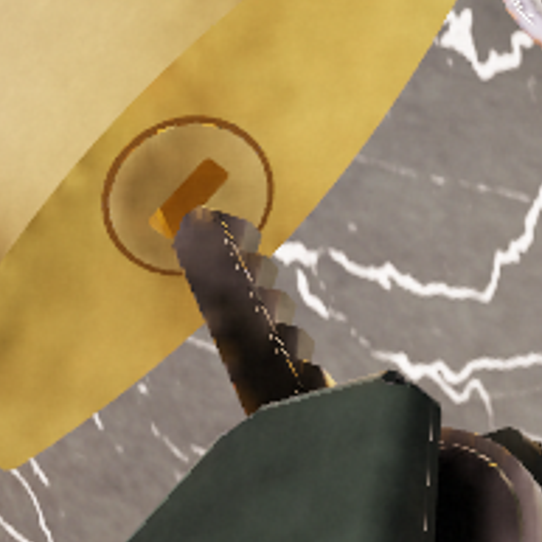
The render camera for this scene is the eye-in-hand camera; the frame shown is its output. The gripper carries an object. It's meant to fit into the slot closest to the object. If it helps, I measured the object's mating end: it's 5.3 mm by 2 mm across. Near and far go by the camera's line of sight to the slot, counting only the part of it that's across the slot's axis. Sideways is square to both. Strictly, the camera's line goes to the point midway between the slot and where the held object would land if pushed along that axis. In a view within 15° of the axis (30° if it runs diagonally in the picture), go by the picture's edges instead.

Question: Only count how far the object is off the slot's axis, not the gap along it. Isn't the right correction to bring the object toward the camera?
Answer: No

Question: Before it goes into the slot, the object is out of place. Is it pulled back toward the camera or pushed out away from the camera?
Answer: Pulled back

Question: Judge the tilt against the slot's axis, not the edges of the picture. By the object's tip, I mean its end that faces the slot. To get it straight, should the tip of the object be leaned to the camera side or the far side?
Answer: Lean it 11° to the far side.

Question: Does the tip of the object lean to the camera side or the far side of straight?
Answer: It leans to the camera side, by 11°.

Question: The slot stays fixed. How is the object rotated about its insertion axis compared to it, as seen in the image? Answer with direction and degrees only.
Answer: clockwise 10 degrees

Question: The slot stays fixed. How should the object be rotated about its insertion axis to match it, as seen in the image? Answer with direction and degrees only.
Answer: counterclockwise 10 degrees

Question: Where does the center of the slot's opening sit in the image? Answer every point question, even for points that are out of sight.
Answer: (188, 198)

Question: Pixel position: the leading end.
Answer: (195, 219)

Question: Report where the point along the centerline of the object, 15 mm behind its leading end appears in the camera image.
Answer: (267, 370)

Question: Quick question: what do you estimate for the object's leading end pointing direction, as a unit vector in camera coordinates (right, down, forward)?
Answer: [-0.22, -0.51, 0.84]

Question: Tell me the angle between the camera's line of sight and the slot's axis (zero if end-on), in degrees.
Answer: 28°

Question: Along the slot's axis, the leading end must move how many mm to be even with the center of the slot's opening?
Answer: 11 mm

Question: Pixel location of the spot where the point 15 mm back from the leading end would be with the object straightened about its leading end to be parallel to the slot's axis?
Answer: (254, 332)
